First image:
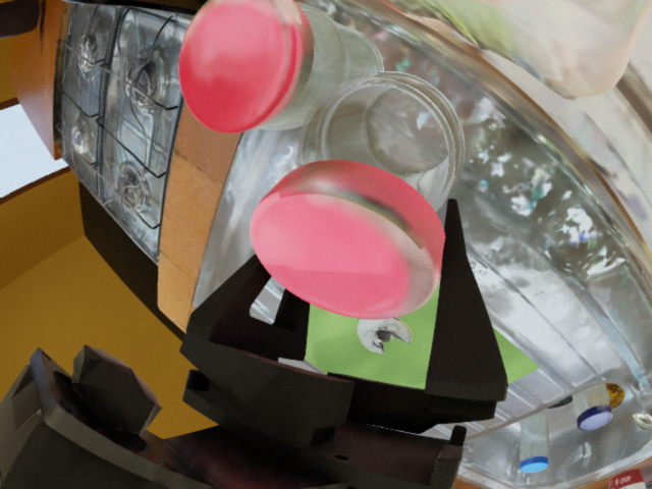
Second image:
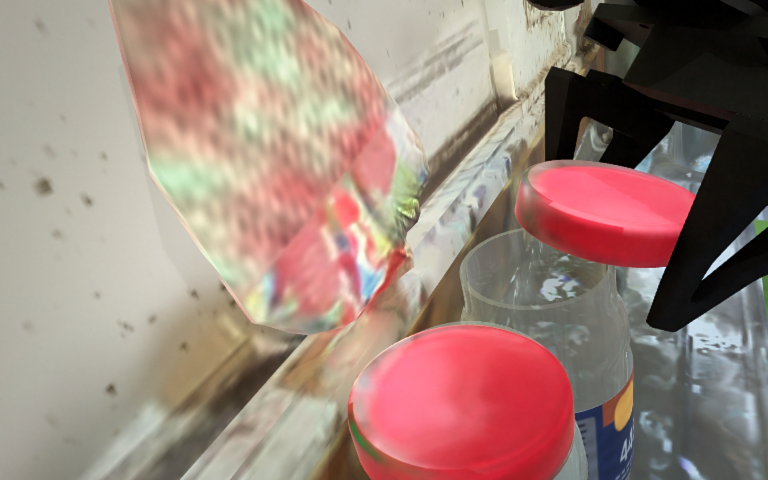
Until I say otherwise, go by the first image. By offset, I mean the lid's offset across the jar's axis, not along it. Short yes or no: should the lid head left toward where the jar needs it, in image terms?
No
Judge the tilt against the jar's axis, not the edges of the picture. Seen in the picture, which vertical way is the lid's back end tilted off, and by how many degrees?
Down, 17°
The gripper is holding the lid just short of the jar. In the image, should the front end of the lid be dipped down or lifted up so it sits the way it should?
down
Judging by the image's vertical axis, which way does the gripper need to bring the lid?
Up
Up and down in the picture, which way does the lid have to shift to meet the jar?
Up
